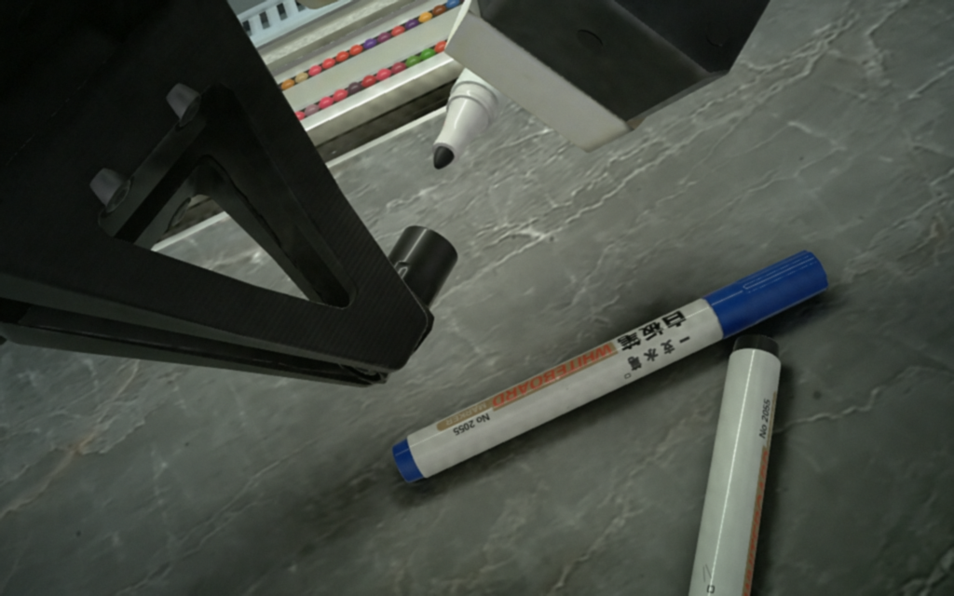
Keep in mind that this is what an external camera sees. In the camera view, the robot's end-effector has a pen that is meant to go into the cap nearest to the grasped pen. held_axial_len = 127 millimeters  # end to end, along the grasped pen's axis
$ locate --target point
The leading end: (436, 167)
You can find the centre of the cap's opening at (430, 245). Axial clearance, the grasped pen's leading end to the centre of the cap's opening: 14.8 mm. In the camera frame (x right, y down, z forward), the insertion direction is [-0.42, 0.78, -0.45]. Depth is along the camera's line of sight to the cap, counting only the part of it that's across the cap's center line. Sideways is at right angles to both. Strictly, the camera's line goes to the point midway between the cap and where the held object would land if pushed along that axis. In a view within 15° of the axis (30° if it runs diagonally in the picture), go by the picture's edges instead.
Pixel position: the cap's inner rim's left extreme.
(407, 231)

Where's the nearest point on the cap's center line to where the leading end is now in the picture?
(458, 199)

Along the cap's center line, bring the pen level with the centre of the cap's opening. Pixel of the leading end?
(406, 215)

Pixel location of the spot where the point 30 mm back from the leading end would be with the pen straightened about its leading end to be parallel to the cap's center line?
(490, 82)

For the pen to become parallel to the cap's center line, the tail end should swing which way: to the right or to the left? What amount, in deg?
right, 1°

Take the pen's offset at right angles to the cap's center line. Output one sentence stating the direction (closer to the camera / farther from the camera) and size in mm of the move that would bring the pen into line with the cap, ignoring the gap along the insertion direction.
Move it 6.3 mm farther from the camera.

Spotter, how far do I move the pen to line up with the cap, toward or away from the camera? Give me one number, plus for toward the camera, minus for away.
-6.3 mm

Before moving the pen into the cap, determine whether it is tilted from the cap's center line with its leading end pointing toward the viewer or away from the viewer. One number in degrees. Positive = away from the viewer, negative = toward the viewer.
-6

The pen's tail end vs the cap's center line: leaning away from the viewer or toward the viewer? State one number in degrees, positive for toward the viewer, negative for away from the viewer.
-6
